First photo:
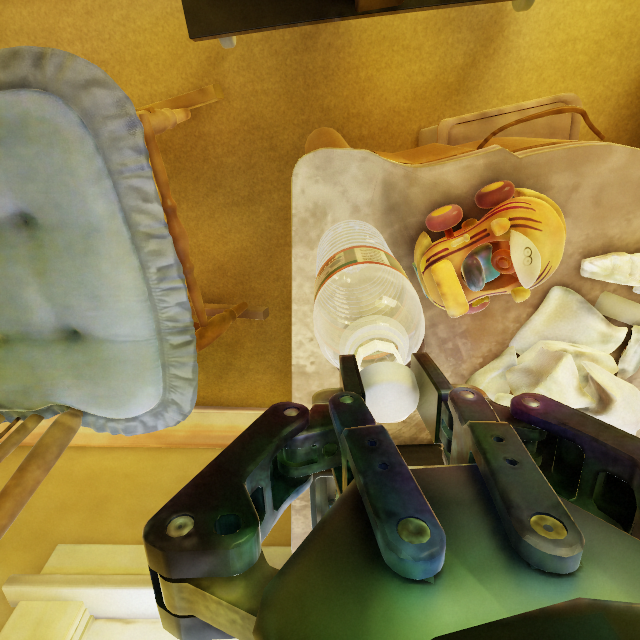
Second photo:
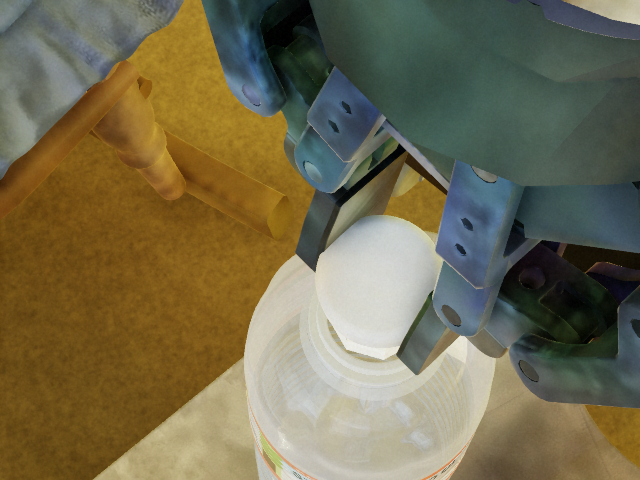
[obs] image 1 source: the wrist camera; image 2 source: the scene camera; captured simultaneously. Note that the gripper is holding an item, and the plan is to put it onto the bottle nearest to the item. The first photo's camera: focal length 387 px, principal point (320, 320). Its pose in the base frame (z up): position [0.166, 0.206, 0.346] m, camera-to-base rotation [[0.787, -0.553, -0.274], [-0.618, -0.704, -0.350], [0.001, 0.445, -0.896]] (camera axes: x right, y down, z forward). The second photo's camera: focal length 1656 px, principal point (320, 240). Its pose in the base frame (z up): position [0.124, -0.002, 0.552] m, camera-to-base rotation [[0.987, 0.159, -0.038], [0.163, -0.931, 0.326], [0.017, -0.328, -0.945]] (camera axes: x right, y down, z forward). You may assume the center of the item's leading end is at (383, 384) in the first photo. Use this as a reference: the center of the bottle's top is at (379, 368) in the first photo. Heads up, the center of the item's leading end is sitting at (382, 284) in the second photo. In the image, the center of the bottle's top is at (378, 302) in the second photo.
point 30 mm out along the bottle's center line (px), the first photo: (389, 410)
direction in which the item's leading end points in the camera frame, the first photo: [-0.02, -0.60, 0.80]
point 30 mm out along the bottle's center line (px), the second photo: (386, 260)
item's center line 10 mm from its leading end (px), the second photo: (379, 277)
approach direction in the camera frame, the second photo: [-0.02, 0.33, 0.94]
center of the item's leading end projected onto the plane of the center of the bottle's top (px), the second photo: (379, 302)
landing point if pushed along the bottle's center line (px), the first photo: (379, 368)

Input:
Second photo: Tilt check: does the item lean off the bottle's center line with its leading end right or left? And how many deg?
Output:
right, 5 deg

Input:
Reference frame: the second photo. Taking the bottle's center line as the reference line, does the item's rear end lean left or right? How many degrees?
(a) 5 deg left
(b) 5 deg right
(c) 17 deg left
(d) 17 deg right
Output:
a

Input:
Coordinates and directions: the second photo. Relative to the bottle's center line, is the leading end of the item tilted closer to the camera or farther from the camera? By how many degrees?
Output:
farther, 9 deg

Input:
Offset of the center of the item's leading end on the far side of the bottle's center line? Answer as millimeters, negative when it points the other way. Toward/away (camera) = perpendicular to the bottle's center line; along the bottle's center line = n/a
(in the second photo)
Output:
0.1
